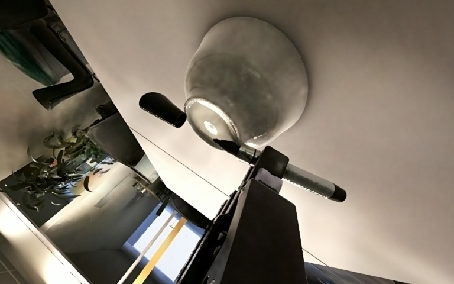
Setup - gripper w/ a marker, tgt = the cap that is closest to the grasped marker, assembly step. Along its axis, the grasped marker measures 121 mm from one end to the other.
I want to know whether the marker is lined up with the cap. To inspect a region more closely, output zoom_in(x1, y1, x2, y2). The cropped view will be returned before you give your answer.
zoom_in(160, 100, 260, 200)
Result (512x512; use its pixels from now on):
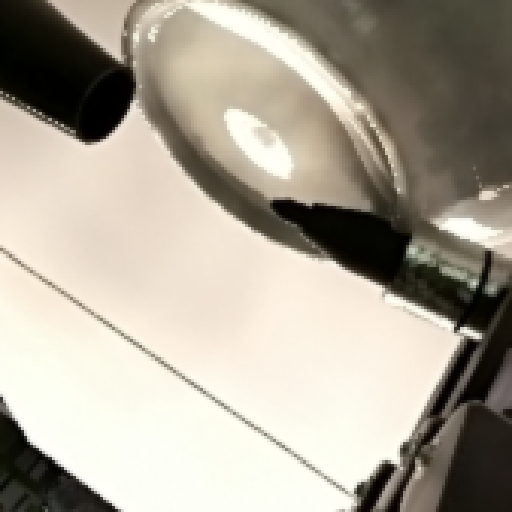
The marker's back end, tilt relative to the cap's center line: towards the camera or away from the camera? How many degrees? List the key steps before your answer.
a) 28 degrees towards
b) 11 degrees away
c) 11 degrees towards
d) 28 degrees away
If it were straight, the marker would be seen about 74° from end-on
It's seen about 85° from end-on
Its back end leans 85 - 74 = 11° away from the camera, so its leading end points towards the camera
Final answer: b
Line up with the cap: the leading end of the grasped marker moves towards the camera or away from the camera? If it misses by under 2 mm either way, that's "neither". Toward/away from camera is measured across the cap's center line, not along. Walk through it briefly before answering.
Leading end at (270, 202), cap at (106, 105)
Gap along the axis ≈ 33.2 mm
Pushed straight in, it lands at (114, 110)
Its miss has a component of 9.6 px away from the camera
Scale that way ≈ 2.94 px/mm
Offset = 9.6 / 2.94 = 3.3 mm
Final answer: Towards
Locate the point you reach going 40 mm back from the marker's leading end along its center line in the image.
(487, 297)
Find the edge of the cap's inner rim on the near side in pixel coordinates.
(88, 94)
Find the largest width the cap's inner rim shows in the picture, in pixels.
77 px
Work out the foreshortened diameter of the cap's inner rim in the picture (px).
40 px
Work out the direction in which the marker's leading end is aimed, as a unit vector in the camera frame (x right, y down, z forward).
[-0.92, -0.40, 0.00]
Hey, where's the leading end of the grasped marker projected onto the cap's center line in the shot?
(265, 199)
